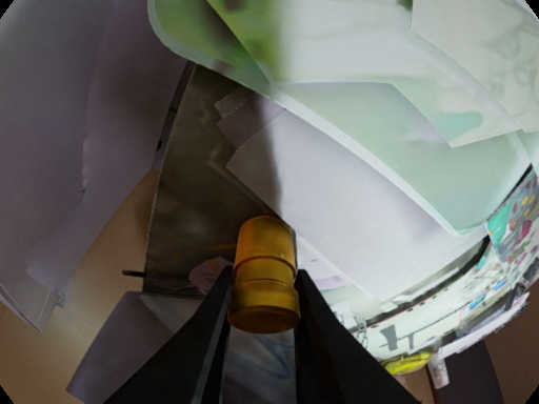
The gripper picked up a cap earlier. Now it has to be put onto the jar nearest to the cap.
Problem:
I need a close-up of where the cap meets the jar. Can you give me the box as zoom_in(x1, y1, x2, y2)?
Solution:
zoom_in(200, 230, 320, 350)
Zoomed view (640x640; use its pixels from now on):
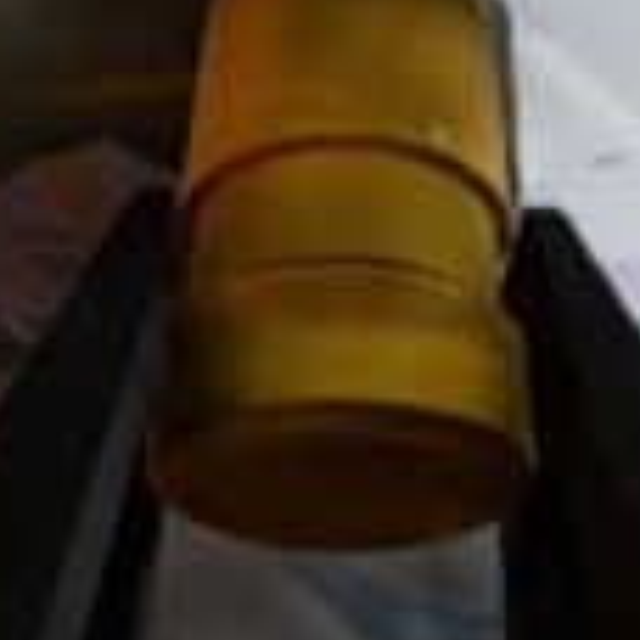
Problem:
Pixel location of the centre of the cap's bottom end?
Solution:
[342, 364]
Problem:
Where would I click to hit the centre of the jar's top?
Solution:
[343, 344]
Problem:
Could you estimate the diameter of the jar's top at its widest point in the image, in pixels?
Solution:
318
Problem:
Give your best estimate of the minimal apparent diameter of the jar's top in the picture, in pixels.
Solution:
159
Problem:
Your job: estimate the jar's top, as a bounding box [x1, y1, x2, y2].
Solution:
[184, 256, 502, 415]
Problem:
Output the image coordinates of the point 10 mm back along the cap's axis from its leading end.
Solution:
[339, 477]
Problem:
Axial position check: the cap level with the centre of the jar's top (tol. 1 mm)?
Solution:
Yes
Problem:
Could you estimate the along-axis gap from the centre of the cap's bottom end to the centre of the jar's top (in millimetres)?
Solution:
1
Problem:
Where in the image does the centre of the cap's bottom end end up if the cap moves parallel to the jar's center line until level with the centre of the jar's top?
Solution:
[342, 358]
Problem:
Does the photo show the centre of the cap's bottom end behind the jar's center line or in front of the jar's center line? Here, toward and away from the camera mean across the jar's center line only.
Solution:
Behind
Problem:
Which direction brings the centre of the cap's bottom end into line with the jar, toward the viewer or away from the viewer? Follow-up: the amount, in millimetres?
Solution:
2 mm toward
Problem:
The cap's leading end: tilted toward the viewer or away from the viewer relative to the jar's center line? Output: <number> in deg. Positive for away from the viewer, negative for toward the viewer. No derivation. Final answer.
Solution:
0
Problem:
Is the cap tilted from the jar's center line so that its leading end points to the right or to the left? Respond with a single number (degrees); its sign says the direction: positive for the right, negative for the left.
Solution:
0
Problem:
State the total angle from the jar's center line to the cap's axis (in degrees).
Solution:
0
